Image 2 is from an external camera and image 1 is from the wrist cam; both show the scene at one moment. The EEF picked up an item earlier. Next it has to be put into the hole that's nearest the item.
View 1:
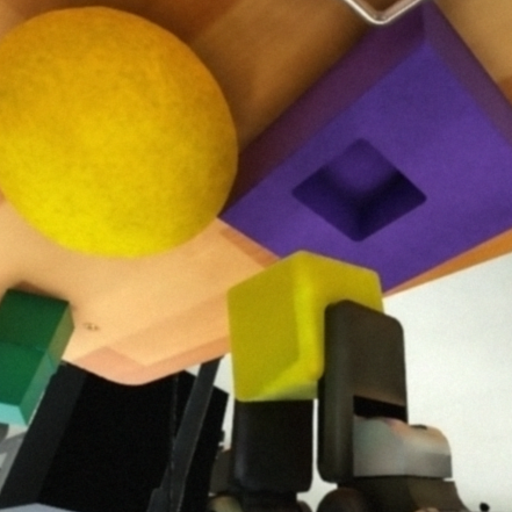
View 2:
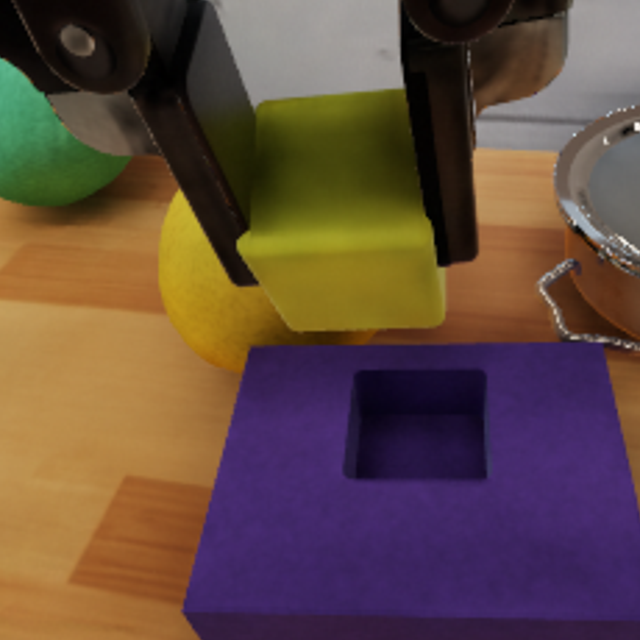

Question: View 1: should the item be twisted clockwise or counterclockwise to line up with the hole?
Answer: counterclockwise
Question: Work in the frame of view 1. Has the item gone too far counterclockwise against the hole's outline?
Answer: No
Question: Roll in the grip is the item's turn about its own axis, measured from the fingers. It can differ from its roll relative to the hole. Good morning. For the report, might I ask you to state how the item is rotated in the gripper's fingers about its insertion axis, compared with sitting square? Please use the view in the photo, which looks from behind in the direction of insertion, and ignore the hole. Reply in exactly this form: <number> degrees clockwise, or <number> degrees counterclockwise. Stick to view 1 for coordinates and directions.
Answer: 3.8 degrees clockwise
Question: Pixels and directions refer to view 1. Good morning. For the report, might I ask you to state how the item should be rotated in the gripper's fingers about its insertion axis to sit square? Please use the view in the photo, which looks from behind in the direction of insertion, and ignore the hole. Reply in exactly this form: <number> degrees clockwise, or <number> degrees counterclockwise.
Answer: 3.8 degrees counterclockwise
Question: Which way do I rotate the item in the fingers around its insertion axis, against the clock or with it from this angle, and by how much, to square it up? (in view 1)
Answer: Against the clock, 3.8°
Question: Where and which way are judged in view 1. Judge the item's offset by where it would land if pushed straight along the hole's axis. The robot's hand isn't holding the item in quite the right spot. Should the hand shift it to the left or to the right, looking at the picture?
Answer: It should shift it to the right.
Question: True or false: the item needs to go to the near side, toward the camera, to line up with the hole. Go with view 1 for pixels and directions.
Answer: False
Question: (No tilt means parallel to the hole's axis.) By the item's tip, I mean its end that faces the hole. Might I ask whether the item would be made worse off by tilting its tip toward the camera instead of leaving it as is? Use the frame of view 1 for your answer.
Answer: Yes
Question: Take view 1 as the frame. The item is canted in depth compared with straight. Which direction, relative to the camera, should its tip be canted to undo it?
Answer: Away from the camera
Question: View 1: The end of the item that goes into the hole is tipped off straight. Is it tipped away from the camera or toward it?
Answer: toward
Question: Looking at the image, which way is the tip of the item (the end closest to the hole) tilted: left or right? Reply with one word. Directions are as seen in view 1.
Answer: left
